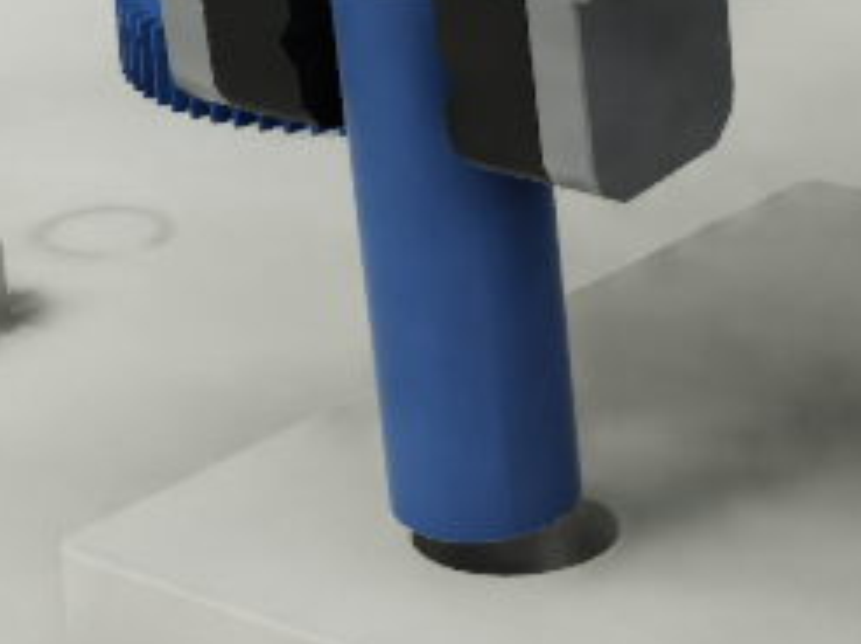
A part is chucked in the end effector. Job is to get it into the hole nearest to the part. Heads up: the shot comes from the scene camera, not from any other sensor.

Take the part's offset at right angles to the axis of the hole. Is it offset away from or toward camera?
Toward
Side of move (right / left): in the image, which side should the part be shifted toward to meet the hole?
Right
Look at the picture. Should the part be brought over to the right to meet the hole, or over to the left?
right
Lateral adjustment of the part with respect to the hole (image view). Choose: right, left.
Right
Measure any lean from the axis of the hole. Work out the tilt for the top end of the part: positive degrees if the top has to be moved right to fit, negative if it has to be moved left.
+3°
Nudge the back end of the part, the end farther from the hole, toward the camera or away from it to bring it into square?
Away from it
